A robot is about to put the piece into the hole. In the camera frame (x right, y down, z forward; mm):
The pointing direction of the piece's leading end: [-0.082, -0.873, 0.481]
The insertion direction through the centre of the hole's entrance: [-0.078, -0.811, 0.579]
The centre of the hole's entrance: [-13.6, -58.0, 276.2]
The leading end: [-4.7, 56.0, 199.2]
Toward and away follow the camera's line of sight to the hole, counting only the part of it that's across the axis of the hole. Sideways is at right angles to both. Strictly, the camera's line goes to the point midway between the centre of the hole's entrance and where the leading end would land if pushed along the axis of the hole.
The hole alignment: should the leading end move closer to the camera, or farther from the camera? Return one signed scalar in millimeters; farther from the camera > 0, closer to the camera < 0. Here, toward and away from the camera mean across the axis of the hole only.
-3.6

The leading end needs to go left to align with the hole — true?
no

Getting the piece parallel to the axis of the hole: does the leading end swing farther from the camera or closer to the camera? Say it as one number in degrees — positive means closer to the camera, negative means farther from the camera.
-6.7
